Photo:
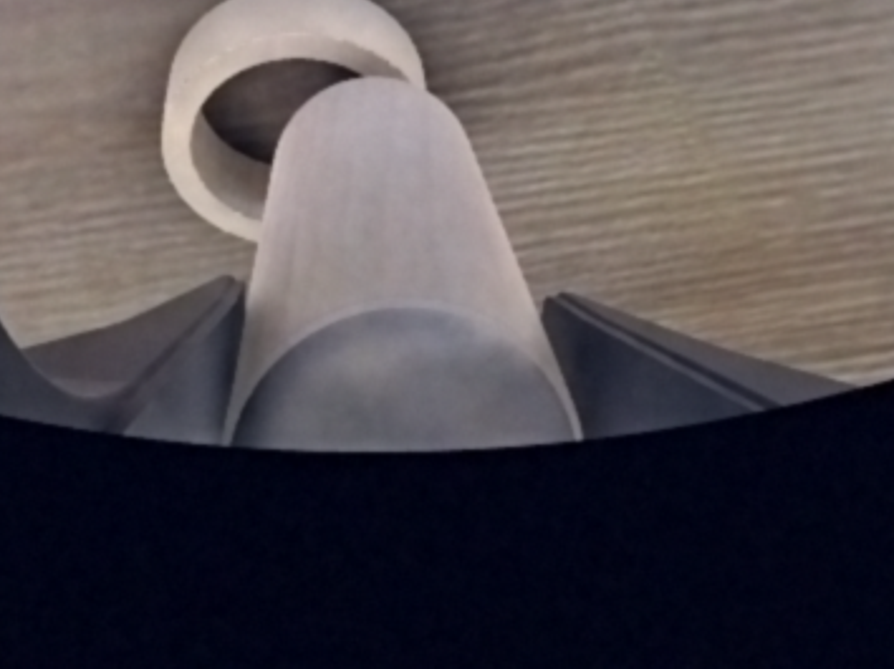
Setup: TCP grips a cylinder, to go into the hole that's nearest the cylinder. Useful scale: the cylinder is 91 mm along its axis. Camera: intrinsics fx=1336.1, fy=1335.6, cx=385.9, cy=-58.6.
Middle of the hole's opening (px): [296, 145]
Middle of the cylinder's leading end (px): [373, 176]
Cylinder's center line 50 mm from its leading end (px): [384, 297]
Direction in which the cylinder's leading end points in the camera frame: [-0.03, -0.10, 0.99]
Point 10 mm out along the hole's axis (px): [296, 187]
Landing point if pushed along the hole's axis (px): [371, 141]
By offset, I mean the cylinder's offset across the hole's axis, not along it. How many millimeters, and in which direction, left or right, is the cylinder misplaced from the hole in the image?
11.6 mm, right
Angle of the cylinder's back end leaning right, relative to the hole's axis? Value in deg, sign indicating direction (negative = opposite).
-1
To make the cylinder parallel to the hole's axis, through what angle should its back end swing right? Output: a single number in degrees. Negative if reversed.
1
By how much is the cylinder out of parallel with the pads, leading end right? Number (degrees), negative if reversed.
0
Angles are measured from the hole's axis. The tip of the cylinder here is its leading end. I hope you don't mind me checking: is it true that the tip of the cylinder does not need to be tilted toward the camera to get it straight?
No
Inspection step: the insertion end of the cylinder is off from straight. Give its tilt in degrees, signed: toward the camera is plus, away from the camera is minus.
-24°
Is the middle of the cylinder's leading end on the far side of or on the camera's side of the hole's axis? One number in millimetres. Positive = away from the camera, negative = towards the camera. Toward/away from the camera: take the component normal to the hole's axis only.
-0.3
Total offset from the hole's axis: 11.6 mm
